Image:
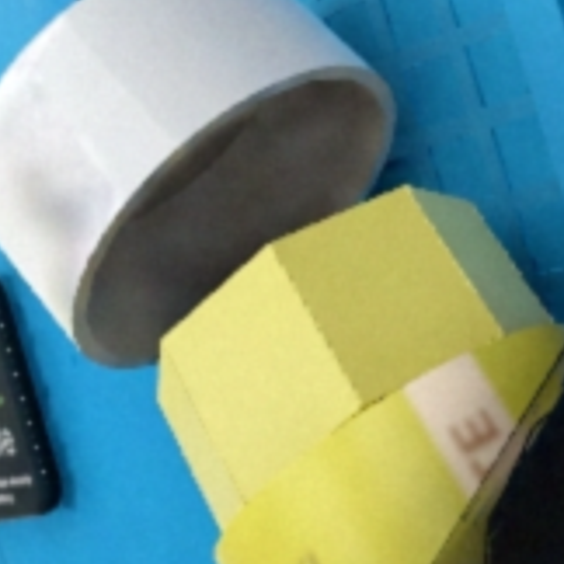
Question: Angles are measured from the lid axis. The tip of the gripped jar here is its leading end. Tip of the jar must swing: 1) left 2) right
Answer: 1
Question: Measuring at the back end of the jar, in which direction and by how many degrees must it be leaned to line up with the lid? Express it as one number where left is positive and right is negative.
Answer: -11.2°
